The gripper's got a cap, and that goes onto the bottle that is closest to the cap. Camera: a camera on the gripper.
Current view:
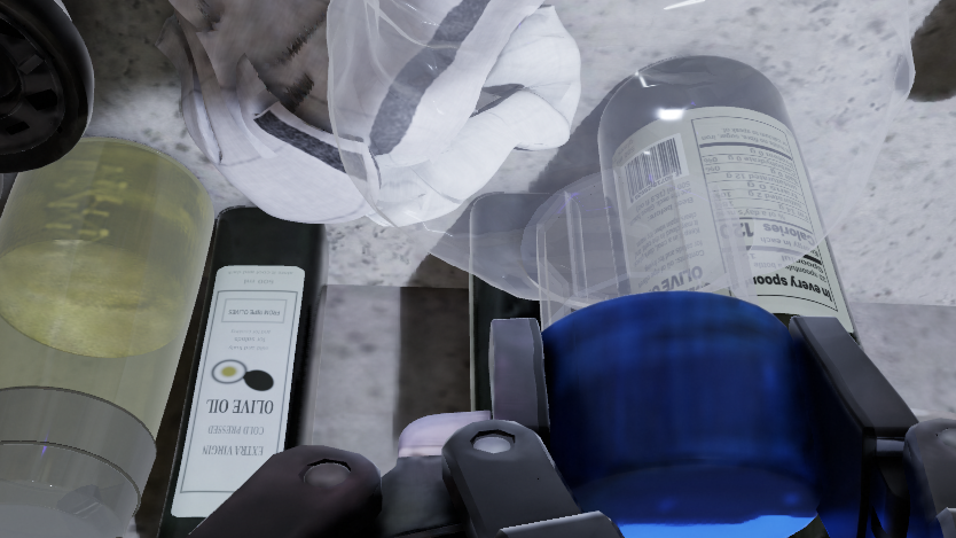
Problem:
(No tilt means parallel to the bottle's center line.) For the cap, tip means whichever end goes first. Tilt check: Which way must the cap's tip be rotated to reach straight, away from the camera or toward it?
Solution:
The tip must be rotated 6.5° away from the camera.
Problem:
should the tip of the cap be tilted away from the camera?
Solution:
yes
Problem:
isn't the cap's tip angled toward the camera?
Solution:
yes
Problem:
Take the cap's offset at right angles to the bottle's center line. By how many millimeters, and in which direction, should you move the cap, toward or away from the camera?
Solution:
5.4 mm away from the camera
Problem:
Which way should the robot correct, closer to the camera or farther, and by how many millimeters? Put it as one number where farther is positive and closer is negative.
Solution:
+5.4 mm
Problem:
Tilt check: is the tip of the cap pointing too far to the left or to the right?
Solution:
right
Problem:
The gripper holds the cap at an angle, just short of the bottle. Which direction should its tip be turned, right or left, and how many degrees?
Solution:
Left, 1.6 degrees
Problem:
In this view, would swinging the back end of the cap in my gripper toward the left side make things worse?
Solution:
Yes
